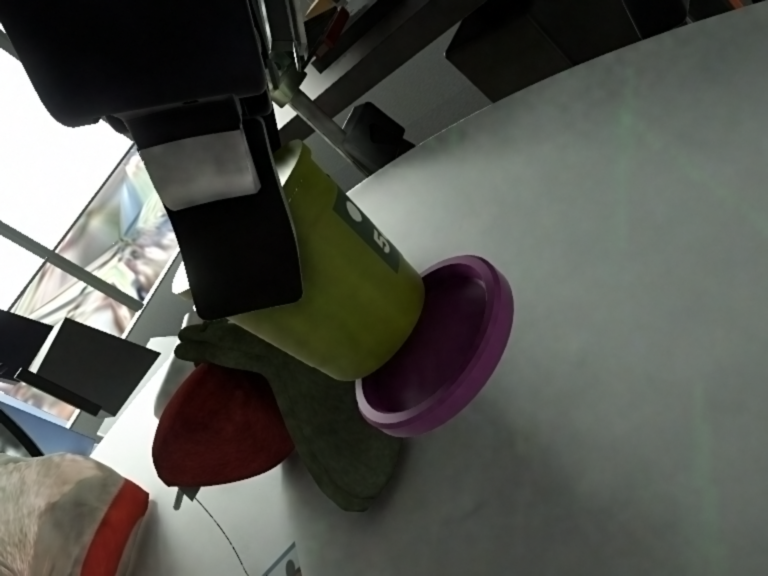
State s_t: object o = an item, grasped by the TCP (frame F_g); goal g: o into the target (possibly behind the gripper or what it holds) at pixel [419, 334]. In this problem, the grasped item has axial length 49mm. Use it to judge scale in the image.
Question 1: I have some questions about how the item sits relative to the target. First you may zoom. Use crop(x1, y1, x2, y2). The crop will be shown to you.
crop(260, 160, 570, 470)
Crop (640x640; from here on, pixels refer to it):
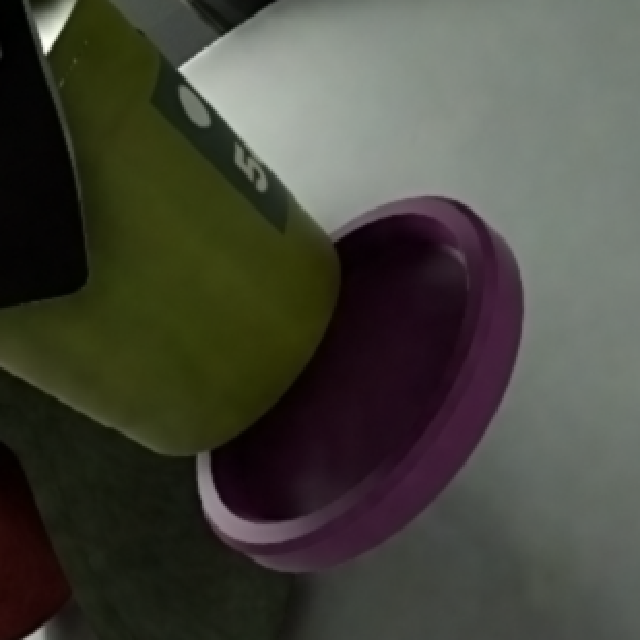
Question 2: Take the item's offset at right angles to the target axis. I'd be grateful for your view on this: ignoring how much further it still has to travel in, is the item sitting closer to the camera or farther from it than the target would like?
farther
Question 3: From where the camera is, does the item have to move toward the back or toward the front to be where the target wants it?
front
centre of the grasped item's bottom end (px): (240, 341)
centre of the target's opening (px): (329, 360)
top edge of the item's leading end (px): (325, 234)
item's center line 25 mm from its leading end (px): (103, 230)
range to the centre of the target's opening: 14.7 cm
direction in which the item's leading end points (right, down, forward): [0.68, 0.59, 0.43]
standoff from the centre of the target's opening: 2.4 mm
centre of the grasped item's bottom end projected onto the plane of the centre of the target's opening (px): (253, 350)
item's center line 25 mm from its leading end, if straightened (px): (95, 239)
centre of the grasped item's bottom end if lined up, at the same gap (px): (315, 350)
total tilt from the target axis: 3.5°
